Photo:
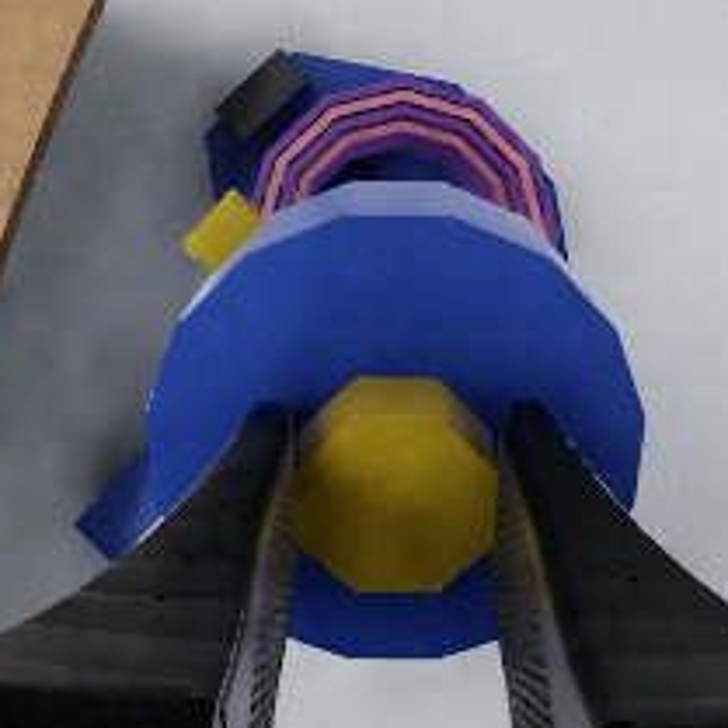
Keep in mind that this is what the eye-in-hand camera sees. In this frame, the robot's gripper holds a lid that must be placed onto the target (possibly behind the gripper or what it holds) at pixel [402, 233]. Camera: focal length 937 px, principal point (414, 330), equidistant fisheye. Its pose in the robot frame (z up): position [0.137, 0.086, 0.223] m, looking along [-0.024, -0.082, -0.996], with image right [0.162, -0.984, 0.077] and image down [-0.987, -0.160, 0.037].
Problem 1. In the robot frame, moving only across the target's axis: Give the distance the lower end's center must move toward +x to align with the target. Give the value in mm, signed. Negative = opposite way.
+28.3

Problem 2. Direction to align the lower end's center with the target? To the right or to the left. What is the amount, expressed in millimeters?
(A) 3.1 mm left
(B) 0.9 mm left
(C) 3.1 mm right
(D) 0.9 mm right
C

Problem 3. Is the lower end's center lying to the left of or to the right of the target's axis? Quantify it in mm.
left, 3.1 mm

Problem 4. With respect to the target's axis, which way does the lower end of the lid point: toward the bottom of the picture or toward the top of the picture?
up

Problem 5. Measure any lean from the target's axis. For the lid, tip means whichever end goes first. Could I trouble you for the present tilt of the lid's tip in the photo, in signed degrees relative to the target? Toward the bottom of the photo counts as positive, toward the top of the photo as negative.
-16.6°

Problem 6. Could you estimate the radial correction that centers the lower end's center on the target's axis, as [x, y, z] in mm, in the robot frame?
[28.3, 1.5, 0.0]

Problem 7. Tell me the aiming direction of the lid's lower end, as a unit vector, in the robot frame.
[0.29, -0.01, -0.96]

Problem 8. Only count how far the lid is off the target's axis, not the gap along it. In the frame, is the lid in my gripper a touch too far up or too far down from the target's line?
down

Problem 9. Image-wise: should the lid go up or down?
Up
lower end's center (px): (395, 391)
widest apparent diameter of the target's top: 317 px
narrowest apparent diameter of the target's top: 310 px
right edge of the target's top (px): (559, 235)
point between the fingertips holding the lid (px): (395, 460)
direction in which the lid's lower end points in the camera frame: [-0.02, -0.32, 0.95]
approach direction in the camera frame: [-0.08, -0.04, 1.00]
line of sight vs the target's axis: 5.4 deg

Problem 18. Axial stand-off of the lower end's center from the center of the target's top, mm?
Hard to tell from nearly end-on: about 13 to 32 mm. A look from the side would help.
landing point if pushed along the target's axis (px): (387, 377)
